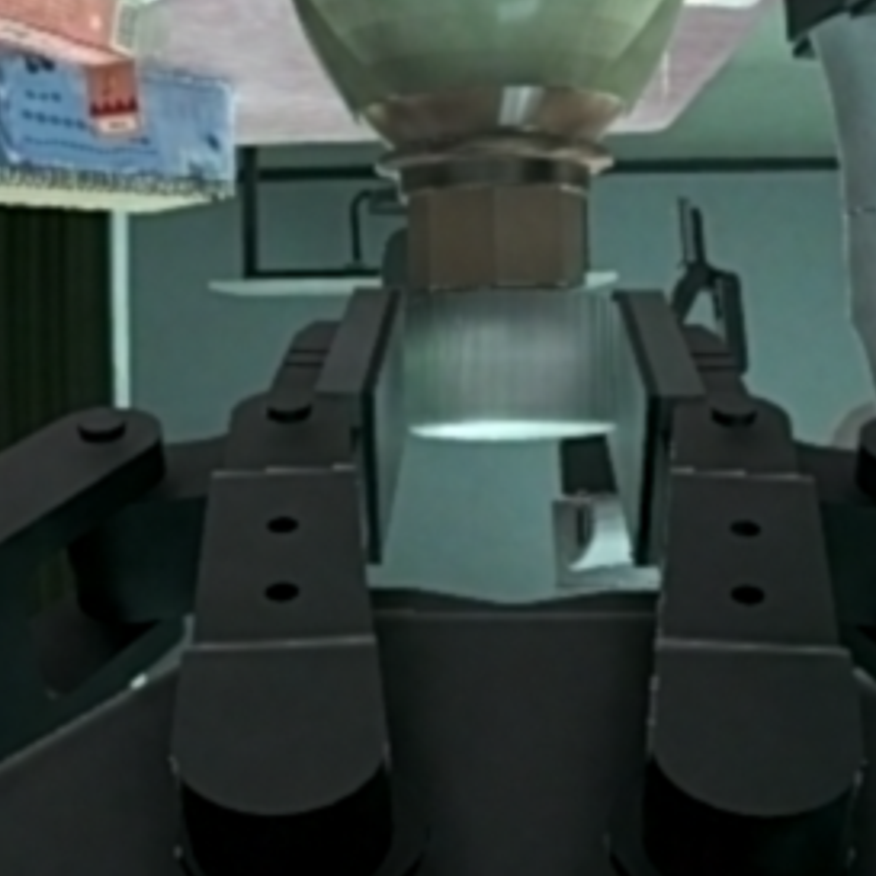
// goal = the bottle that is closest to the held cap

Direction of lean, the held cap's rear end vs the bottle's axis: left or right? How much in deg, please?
Left, 1°

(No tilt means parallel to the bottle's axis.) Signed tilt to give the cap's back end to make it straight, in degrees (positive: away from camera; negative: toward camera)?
+9°

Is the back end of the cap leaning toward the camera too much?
Yes
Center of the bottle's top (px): [498, 289]
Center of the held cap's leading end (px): [511, 308]
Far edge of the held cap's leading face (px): [510, 325]
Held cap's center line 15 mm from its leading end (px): [512, 421]
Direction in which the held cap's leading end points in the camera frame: [-0.01, -0.97, 0.23]
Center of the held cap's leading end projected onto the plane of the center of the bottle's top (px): [510, 288]
